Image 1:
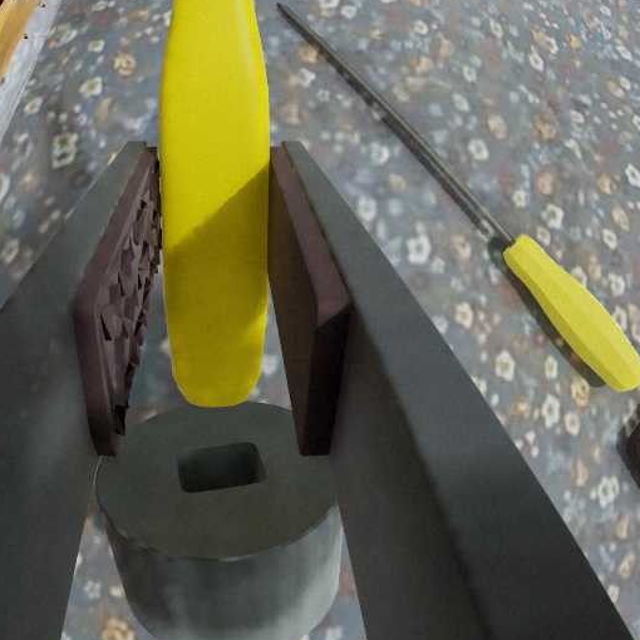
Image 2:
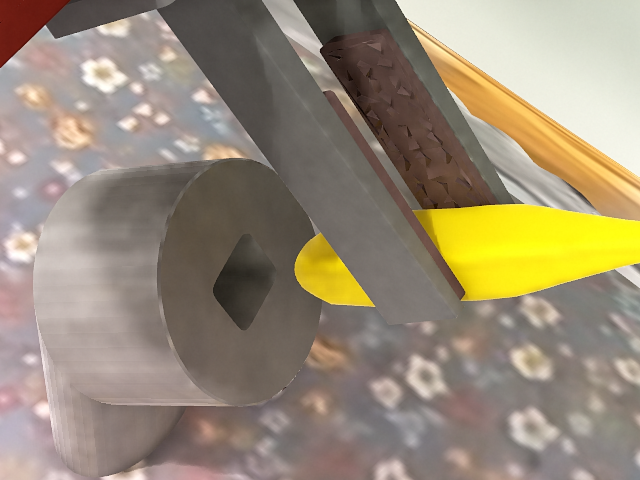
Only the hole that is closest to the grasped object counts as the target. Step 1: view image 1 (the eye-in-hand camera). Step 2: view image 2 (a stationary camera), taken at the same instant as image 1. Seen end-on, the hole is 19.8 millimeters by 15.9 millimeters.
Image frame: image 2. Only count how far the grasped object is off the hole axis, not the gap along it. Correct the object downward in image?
Yes
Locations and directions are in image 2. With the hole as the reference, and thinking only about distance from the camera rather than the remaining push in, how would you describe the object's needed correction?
Further from the camera
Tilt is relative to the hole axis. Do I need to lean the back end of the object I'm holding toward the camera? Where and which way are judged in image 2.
No.
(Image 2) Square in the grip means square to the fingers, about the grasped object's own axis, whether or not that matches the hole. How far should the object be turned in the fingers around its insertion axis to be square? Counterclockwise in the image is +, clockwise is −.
-3°
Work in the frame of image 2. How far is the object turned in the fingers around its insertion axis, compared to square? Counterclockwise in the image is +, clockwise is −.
3°
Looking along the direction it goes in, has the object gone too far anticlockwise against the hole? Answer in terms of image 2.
No
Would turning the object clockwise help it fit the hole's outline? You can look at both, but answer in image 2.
No.
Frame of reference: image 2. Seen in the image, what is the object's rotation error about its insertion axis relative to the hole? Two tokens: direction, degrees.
clockwise 6
